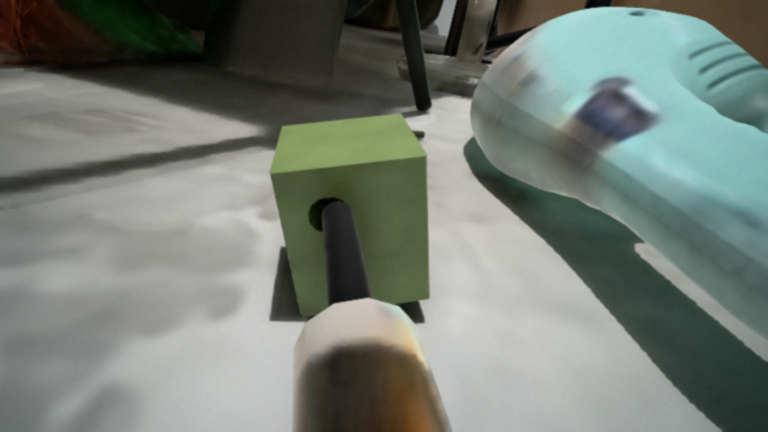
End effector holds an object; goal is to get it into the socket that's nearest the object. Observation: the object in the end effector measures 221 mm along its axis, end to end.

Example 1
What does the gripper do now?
Move the object 1.9 mm to the left and 3.8 mm away from the viewer. Then push it straight in.
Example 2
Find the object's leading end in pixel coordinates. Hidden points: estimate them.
[337, 213]
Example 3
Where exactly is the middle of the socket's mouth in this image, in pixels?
[329, 215]
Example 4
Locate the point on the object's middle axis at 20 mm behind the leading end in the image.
[340, 266]
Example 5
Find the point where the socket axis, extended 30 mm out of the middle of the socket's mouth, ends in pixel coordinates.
[332, 297]
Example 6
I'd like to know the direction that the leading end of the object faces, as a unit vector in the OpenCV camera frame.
[-0.12, -0.47, 0.87]
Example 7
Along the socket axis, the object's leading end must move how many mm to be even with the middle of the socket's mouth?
6.3 mm
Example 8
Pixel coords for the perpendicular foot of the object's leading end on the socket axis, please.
[329, 229]
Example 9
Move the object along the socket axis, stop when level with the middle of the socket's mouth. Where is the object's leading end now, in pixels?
[336, 200]
